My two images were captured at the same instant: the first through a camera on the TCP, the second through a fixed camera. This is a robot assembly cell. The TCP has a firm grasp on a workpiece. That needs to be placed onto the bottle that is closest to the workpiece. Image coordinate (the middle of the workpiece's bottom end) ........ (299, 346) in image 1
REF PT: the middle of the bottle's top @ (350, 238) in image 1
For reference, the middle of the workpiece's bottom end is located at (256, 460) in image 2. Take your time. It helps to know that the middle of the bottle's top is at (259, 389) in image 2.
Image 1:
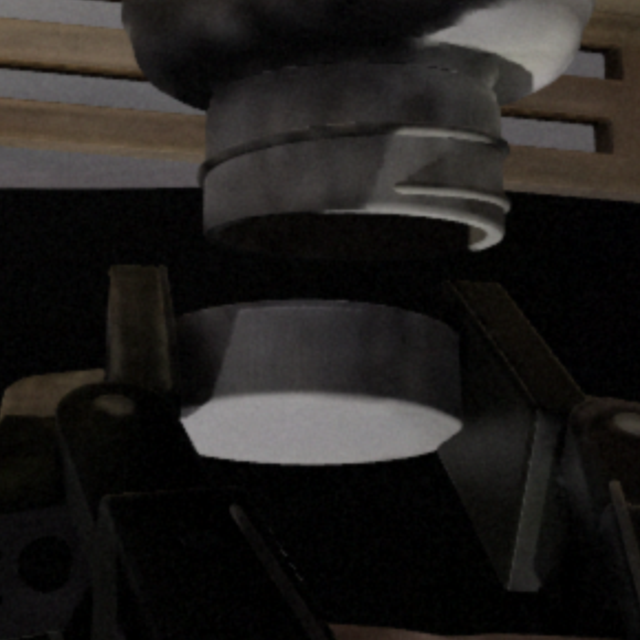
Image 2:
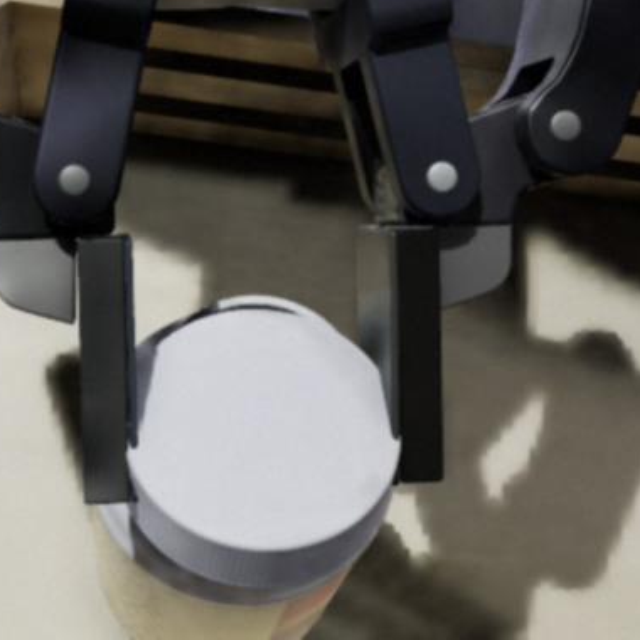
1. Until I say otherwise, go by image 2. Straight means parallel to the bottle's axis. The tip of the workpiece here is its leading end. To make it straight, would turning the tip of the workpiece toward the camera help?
No
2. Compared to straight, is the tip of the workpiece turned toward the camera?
Yes
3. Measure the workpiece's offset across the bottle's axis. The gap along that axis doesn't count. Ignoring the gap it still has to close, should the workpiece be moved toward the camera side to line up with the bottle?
No
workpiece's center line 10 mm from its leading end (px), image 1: (301, 423)
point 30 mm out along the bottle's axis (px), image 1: (351, 497)
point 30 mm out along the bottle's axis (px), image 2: (282, 306)
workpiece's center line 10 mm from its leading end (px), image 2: (262, 424)
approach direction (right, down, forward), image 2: [-0.11, 0.50, 0.86]
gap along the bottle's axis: 11.6 mm
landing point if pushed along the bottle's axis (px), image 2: (248, 485)
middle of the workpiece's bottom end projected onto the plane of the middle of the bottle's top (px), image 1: (299, 258)
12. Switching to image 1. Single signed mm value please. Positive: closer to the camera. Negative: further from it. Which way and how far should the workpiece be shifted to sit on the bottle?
15.1
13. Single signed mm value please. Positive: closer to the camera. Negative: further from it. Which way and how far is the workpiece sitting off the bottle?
-15.1
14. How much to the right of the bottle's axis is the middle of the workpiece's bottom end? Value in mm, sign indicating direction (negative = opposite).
-6.2
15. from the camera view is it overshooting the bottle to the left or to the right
to the left
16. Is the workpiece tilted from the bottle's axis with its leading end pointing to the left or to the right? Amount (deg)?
left, 2°
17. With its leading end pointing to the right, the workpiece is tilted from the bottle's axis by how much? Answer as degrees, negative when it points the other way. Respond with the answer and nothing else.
-2
